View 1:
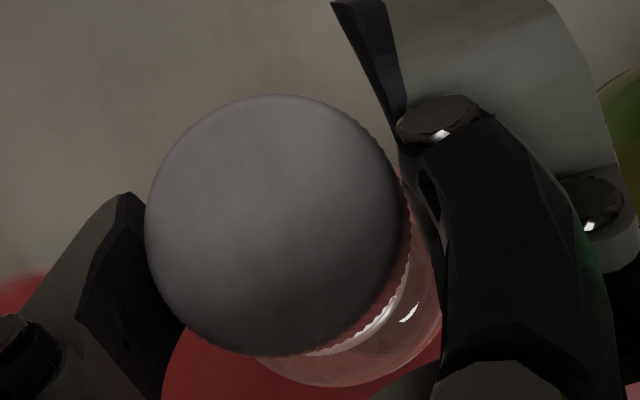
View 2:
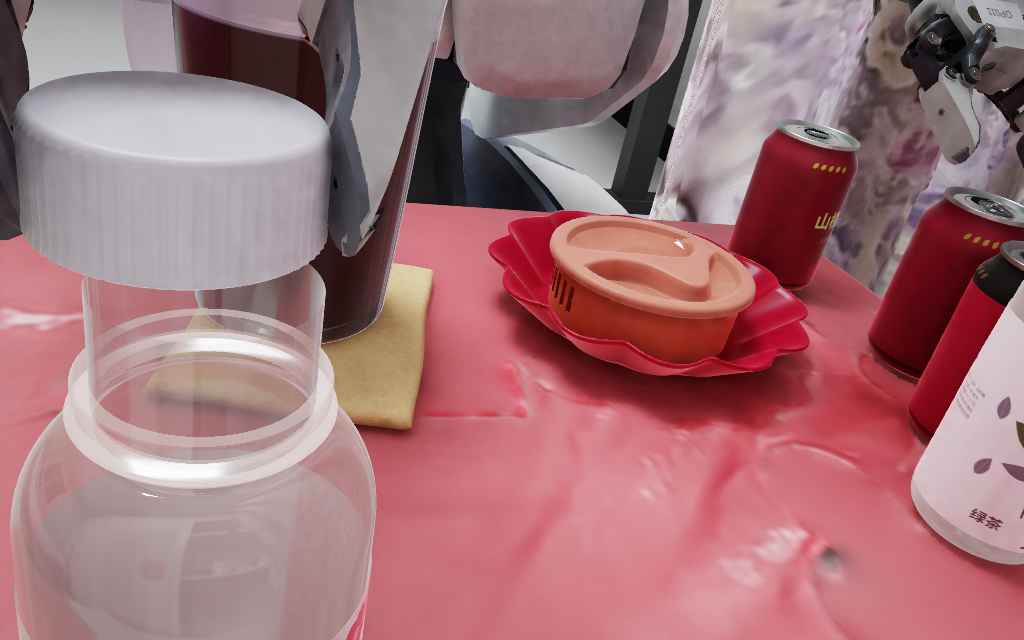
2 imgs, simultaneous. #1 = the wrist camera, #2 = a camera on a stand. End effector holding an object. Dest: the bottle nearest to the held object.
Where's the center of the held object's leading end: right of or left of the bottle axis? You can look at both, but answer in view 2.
Left
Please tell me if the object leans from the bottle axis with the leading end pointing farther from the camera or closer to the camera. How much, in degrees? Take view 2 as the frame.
Closer, 1 degree
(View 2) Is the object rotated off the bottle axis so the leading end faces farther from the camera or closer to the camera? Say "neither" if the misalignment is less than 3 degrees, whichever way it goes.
neither
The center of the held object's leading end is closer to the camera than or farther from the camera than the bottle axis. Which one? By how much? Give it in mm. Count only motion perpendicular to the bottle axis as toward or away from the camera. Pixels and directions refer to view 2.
Closer, 0.5 mm
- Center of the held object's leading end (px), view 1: [292, 232]
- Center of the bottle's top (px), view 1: [306, 255]
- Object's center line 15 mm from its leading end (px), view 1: [269, 221]
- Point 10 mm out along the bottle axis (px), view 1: [295, 250]
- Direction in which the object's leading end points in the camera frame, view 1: [0.20, 0.16, 0.97]
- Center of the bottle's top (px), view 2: [208, 369]
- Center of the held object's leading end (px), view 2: [183, 225]
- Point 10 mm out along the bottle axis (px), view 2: [209, 318]
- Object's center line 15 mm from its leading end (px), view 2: [183, 128]
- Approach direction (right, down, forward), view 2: [-0.19, 0.86, 0.48]
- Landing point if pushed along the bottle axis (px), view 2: [183, 371]
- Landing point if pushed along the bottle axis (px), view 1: [322, 247]
